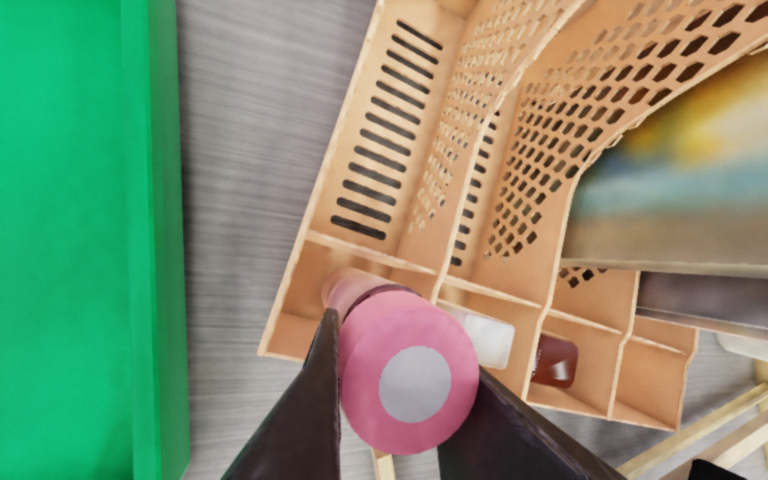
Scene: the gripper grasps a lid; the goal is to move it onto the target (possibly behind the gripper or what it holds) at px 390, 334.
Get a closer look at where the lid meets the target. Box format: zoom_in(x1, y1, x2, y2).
zoom_in(260, 220, 500, 460)
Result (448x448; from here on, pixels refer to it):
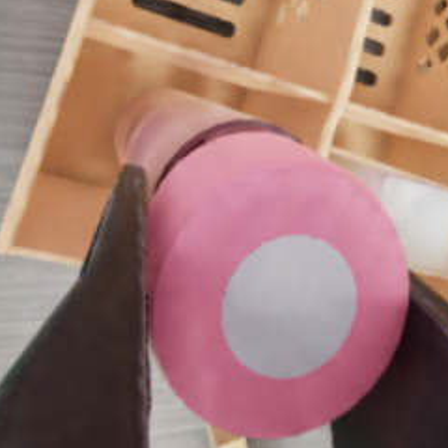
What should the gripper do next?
Swing the lid's tail end 4.5° to the right, pivoting on its leading end. Move the lid 1 mm to the right and 3 mm toward the top of the picture. Then push it straight on.
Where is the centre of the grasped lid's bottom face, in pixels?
(249, 240)
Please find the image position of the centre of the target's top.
(242, 213)
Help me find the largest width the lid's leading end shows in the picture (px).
224 px
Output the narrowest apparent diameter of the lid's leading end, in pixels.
203 px
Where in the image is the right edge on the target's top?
(328, 205)
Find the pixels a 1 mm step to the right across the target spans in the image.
4.3
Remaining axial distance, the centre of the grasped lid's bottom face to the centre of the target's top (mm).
8 mm
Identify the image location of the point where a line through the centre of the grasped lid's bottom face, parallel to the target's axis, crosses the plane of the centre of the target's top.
(238, 227)
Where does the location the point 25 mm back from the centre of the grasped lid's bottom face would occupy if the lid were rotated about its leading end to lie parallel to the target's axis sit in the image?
(303, 299)
